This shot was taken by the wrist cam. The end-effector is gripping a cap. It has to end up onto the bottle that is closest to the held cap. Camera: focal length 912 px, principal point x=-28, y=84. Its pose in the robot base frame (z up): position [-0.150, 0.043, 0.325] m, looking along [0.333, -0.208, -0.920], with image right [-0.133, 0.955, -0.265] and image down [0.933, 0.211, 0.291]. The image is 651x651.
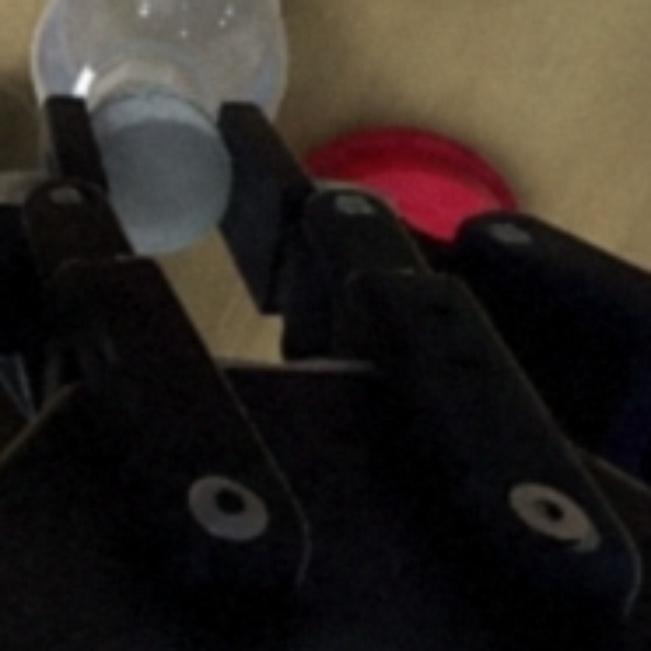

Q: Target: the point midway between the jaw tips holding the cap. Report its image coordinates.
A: x=145, y=145
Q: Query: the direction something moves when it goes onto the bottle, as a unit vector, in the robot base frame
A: [0.00, 0.00, -1.00]
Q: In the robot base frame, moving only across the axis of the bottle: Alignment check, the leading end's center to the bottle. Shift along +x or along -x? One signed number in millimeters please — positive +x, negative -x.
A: 1.3
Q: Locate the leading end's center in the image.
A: x=144, y=157
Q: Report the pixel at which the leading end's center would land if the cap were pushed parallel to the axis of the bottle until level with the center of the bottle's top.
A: x=153, y=122
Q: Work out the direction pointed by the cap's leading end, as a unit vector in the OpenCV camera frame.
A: [0.01, -0.37, 0.93]
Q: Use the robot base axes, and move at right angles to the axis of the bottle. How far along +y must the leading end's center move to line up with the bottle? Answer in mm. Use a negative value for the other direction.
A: -3.0
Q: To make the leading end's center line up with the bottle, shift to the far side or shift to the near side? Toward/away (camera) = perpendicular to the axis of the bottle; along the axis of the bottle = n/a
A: far side
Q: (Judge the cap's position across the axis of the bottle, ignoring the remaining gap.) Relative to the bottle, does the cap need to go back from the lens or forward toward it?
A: Back from the lens, 1.4 mm.
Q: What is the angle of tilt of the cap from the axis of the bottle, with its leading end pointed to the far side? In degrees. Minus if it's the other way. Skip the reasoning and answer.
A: -1.3
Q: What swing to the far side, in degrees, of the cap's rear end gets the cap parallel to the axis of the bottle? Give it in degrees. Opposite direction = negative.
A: -1.3
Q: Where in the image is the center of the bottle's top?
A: x=137, y=124
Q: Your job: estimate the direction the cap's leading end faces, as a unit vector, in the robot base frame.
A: [-0.03, -0.26, -0.97]
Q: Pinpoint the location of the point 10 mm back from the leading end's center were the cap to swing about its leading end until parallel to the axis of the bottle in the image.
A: x=139, y=178
